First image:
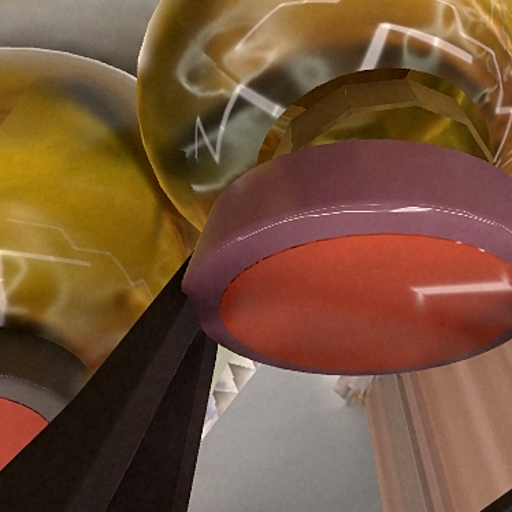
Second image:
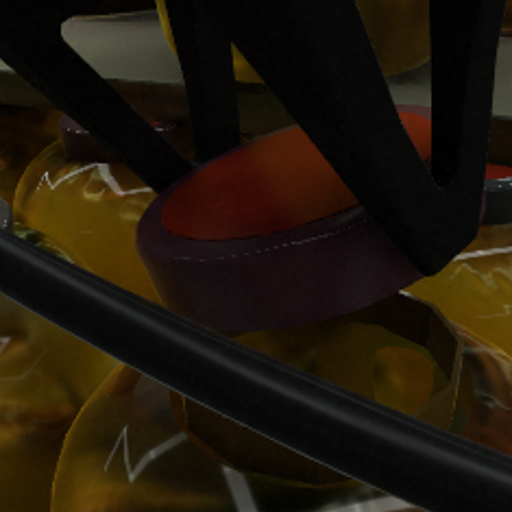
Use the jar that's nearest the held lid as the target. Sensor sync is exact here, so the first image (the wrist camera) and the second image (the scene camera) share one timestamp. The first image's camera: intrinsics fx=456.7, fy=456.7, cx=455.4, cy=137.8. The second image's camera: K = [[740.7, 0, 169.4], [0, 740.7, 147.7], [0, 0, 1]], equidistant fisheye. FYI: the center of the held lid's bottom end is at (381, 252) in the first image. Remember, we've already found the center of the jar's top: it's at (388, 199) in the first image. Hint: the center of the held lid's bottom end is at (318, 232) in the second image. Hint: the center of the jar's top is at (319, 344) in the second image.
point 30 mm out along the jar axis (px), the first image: (416, 287)
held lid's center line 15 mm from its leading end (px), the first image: (381, 317)
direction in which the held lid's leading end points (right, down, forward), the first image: [-0.10, -0.70, 0.70]
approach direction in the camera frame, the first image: [-0.32, -0.55, 0.77]
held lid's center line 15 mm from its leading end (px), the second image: (297, 168)
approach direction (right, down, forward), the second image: [0.09, 0.94, 0.32]
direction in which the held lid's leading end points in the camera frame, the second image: [0.34, 0.91, 0.23]
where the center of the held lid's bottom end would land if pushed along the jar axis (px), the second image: (317, 323)
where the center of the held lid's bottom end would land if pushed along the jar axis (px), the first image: (364, 188)

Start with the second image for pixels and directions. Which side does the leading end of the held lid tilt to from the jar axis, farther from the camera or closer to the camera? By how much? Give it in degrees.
closer, 1.4 degrees

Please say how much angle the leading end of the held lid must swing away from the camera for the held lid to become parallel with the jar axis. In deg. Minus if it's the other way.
+1.4

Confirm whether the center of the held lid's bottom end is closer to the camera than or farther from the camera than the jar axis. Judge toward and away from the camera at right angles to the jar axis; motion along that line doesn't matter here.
farther

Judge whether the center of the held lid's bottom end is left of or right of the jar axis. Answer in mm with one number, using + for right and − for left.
0

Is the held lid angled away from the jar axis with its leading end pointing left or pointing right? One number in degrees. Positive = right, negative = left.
+15.8

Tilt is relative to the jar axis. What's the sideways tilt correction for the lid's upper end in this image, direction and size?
Right, 15.8°

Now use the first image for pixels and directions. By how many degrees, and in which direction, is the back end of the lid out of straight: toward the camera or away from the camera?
8.2°, away from the camera

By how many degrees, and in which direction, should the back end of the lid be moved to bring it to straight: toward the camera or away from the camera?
8.2°, toward the camera
